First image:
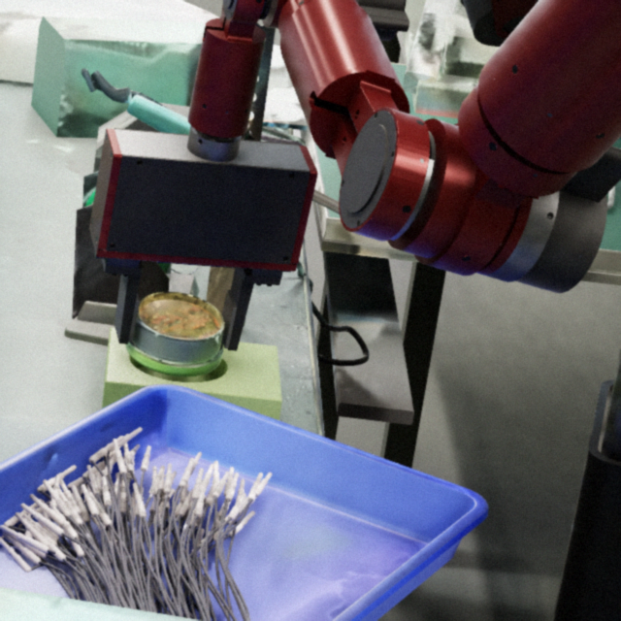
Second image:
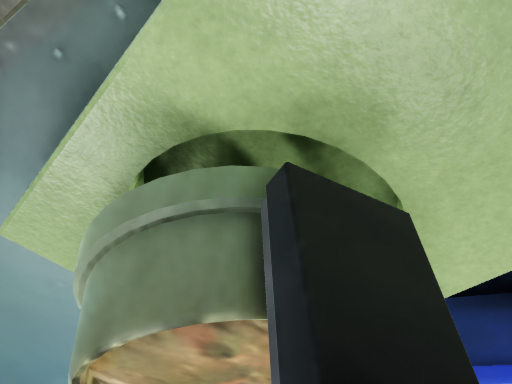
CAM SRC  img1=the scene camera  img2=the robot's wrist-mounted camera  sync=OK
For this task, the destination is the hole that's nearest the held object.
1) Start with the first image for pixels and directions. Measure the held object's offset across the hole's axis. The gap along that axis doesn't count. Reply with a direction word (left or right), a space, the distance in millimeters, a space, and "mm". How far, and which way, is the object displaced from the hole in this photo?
left 5.1 mm
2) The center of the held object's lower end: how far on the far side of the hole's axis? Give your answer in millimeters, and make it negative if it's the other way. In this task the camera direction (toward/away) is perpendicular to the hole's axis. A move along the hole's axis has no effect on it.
4.7
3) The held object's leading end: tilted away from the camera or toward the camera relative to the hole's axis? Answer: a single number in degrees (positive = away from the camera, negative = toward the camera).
10
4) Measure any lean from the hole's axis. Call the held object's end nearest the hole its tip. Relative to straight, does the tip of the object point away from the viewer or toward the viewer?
away
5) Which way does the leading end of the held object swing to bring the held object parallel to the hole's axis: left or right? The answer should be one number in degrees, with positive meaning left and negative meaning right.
-4
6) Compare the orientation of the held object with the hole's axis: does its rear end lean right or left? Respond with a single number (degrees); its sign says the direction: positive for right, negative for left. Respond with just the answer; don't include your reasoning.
4
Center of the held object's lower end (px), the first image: (173, 350)
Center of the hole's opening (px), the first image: (178, 362)
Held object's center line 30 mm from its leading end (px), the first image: (180, 316)
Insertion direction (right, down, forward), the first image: [-0.14, 0.92, 0.36]
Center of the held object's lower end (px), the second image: (232, 266)
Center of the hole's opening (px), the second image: (262, 245)
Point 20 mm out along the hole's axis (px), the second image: (254, 311)
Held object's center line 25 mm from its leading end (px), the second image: (236, 363)
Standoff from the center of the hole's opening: 7.2 mm
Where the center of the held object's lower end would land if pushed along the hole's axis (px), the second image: (236, 245)
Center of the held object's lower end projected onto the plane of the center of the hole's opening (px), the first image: (172, 358)
